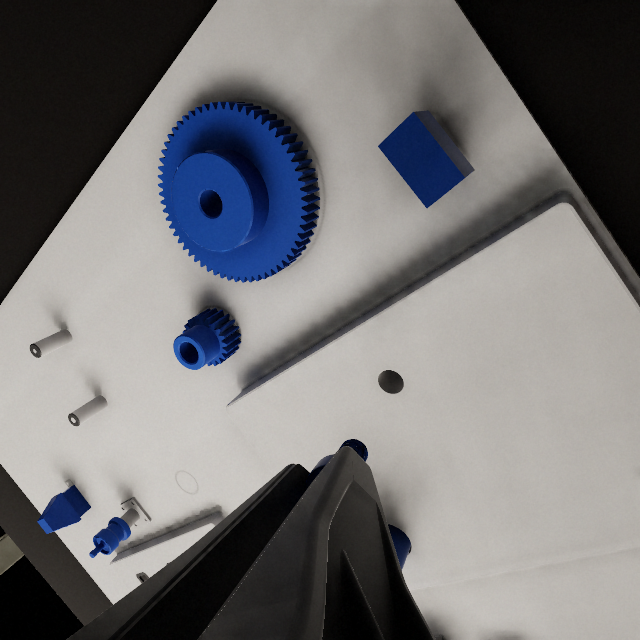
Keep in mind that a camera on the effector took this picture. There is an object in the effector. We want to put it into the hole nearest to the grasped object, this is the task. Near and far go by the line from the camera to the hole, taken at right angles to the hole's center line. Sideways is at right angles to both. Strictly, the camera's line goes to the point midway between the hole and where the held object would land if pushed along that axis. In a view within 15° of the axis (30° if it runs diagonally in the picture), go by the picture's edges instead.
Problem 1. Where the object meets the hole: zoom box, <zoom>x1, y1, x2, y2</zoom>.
<zoom>300, 350, 450, 500</zoom>
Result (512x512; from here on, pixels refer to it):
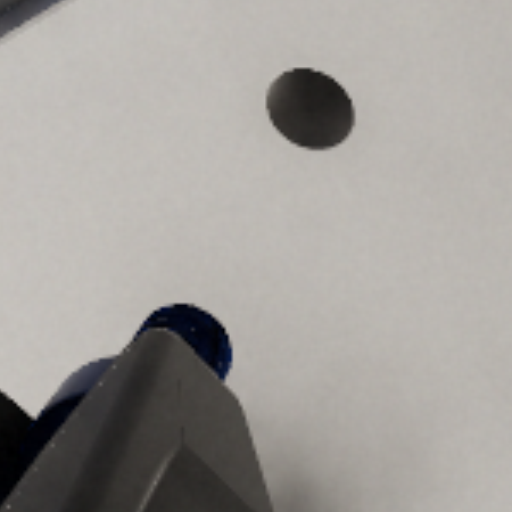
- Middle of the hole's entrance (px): (309, 109)
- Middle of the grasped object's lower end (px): (184, 350)
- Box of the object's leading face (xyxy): [136, 302, 232, 397]
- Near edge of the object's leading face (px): (209, 309)
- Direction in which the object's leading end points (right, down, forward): [0.25, -0.07, 0.96]
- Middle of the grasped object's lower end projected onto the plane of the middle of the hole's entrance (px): (312, 138)

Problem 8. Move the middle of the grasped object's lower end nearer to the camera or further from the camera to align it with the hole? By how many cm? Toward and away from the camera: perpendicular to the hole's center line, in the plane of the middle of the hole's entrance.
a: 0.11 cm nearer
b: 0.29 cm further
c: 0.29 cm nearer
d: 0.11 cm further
c

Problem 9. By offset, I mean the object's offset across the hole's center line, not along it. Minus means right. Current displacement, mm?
-1.8 mm

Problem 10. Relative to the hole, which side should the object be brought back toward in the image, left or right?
Left

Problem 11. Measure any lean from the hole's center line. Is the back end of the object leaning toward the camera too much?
Yes

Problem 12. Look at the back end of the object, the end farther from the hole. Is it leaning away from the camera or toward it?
Toward it
